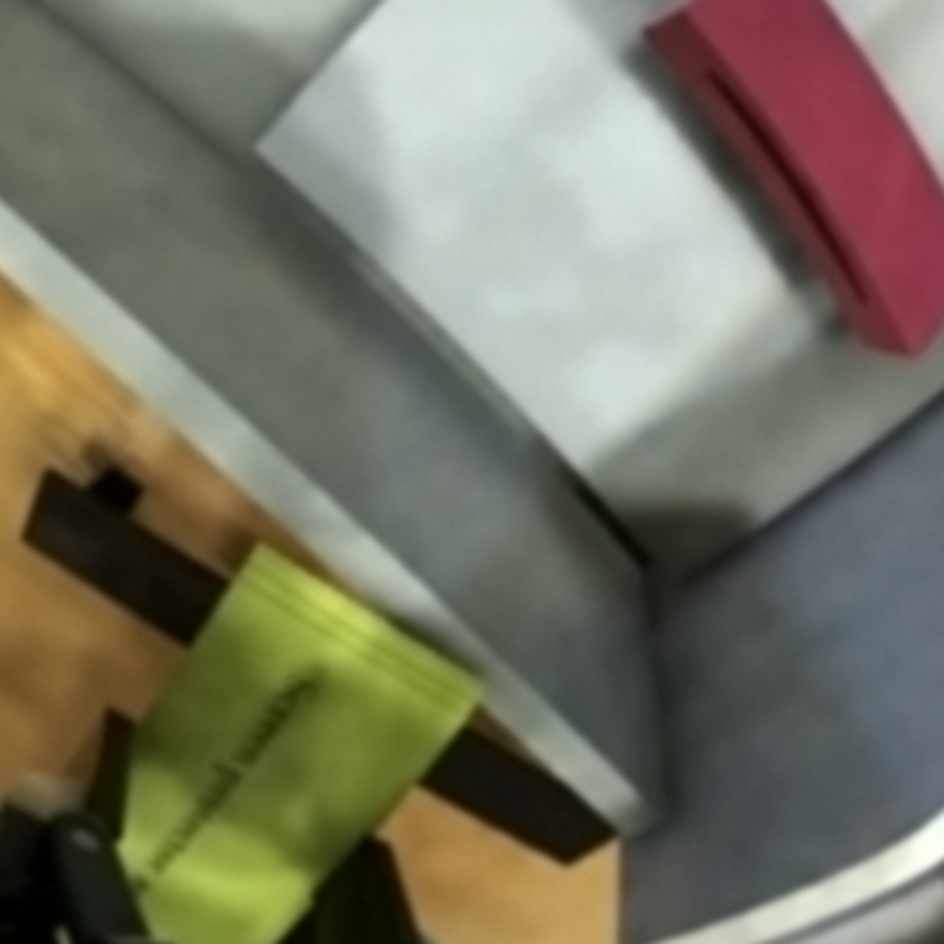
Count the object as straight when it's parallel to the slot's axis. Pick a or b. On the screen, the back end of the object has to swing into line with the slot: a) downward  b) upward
b

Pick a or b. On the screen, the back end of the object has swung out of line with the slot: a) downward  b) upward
a

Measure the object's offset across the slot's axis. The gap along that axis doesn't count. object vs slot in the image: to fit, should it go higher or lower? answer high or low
low
